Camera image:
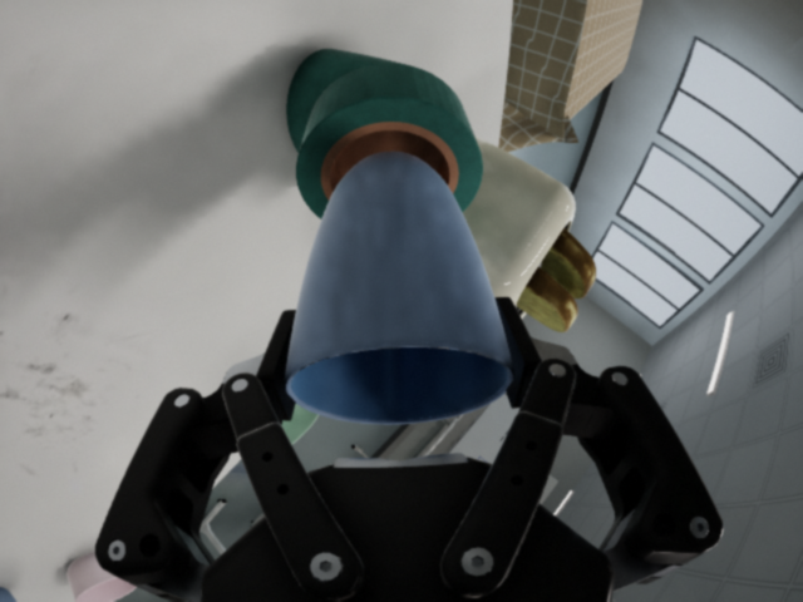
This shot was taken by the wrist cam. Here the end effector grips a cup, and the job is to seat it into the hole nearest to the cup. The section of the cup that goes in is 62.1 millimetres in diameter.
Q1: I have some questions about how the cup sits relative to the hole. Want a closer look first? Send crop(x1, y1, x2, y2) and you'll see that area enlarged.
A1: crop(220, 30, 640, 450)
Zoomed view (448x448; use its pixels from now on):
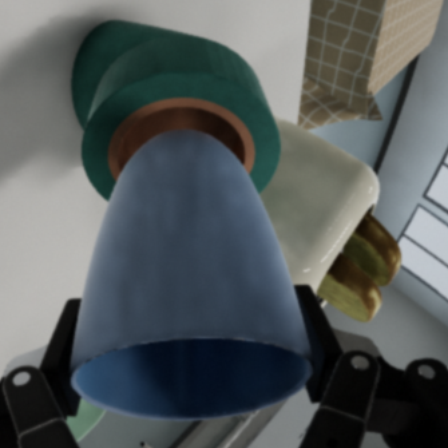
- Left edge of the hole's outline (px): (118,164)
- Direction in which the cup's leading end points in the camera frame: [-0.04, -0.82, 0.57]
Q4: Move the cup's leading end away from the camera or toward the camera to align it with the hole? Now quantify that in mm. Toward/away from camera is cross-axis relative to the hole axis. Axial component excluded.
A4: Toward, 0.9 mm
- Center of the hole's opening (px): (181,160)
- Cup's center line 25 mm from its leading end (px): (184,202)
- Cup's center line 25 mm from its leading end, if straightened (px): (184,205)
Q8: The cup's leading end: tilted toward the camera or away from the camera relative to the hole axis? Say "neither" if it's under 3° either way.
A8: Away
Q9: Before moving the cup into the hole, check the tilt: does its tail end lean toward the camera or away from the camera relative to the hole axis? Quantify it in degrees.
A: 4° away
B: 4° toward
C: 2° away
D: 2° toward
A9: B
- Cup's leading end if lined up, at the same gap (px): (181,167)
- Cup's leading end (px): (182,168)
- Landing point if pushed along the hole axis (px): (182,162)
